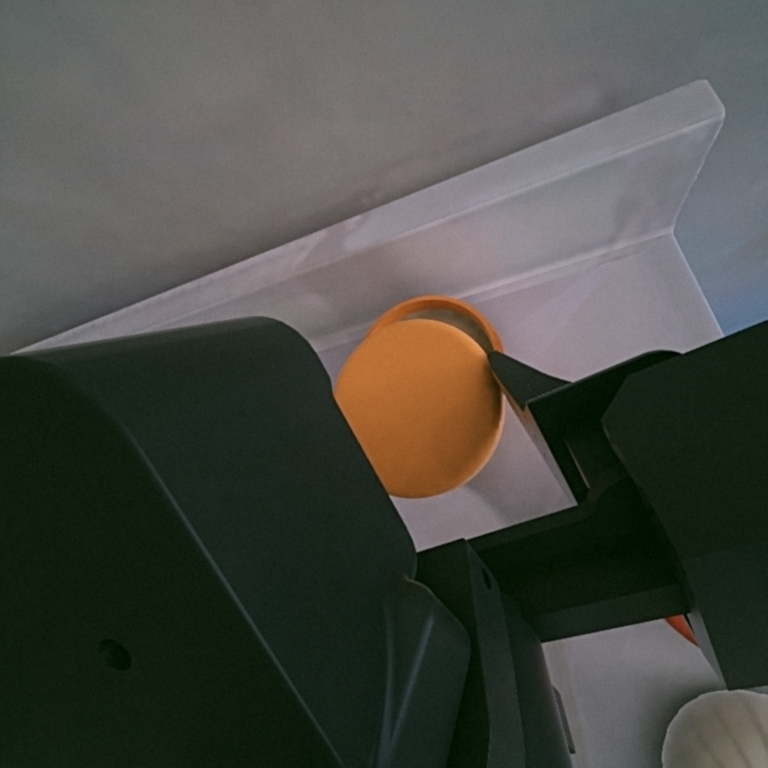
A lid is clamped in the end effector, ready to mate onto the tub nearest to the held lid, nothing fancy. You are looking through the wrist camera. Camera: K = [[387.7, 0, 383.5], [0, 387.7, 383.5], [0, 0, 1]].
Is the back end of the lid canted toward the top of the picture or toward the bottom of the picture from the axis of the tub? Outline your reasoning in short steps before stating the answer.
Lower end at (416, 408)
10 mm back along its center line: (407, 405)
If it were straight, that would be at (410, 403)
The difference has a component of 1.8 px toward the bottom of the picture
At about 2.4 px/mm, that's 1.8 / 2.4 = 0.8 mm
Its back end leans asin(0.8 / 10) = 5° that way, so its lower end points toward the top of the picture
Final answer: Down

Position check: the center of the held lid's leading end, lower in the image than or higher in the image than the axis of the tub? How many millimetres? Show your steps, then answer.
Lower end at (416, 408), tub at (423, 361)
Gap along the axis ≈ 7.1 mm
Pushed straight on, it lands at (420, 411)
Its miss has a component of 49.7 px toward the bottom of the picture
Scale that way ≈ 2.12 px/mm
Offset = 49.7 / 2.12 = 23.4 mm
Final answer: 23.4 mm lower

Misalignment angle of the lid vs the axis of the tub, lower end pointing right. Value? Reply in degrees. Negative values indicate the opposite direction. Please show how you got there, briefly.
Lower end at (416, 408)
10 mm back along its center line: (407, 405)
If it were straight, that would be at (410, 403)
The difference has a component of 2.6 px left
At about 2.39 px/mm, that's 2.6 / 2.39 = 1.1 mm
Its back end leans asin(1.1 / 10) = 6° that way, so its lower end points right
Final answer: 6

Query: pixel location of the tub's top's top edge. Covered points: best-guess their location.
(421, 296)

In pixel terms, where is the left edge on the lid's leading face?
(343, 415)

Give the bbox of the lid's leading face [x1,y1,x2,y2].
[343, 326, 504, 496]

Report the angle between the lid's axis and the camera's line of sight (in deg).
22
